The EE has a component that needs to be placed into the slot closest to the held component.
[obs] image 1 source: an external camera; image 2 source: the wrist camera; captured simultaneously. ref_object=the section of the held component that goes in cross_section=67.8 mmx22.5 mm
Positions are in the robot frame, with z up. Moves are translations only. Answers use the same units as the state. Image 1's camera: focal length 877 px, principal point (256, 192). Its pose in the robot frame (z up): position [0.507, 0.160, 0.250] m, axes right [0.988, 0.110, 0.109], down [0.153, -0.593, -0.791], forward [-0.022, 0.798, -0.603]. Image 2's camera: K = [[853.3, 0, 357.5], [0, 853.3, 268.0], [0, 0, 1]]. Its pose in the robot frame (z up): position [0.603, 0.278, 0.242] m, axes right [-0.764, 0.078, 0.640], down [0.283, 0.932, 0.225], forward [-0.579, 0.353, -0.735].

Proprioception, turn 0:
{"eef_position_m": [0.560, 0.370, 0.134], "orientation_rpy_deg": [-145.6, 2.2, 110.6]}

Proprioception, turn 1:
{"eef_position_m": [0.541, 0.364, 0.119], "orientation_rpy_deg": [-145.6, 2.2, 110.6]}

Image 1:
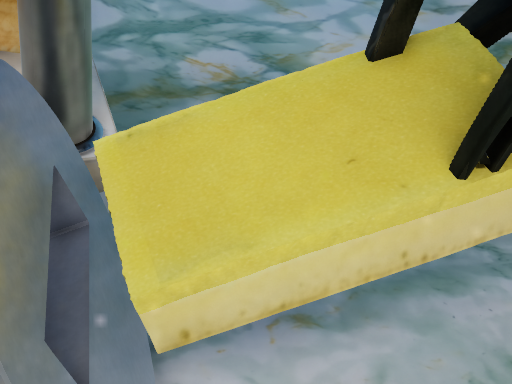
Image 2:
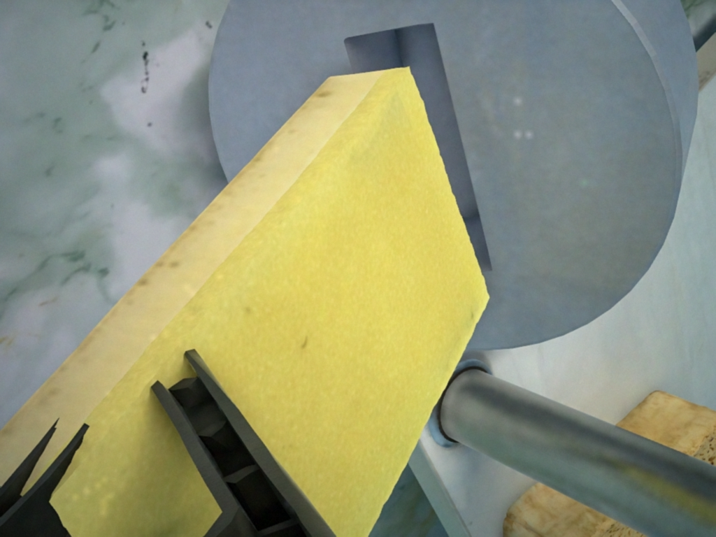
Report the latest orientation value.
[-145.6, 2.2, 110.6]

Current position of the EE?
[0.541, 0.364, 0.119]

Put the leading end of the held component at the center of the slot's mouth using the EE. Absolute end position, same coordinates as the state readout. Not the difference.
[0.528, 0.360, 0.108]

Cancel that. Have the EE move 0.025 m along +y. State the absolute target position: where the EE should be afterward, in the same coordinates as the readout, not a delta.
[0.541, 0.389, 0.119]
